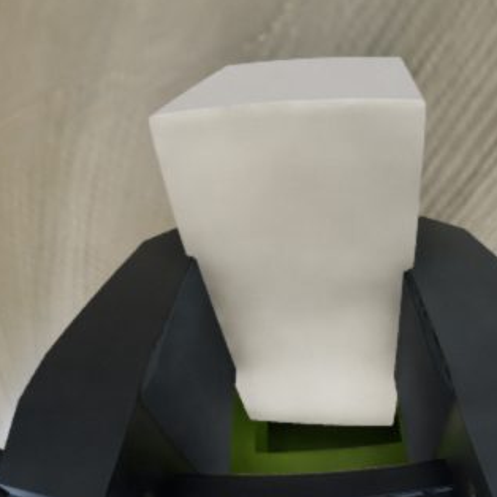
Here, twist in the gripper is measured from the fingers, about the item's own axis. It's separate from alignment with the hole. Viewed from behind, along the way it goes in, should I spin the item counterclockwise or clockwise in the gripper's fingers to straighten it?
counterclockwise
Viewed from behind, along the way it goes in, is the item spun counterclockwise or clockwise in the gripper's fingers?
clockwise
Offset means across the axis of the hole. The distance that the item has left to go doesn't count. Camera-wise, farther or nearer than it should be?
Farther
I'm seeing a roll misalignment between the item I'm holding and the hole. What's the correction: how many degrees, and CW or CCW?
8° CCW
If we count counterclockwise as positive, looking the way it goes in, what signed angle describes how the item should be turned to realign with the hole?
8°
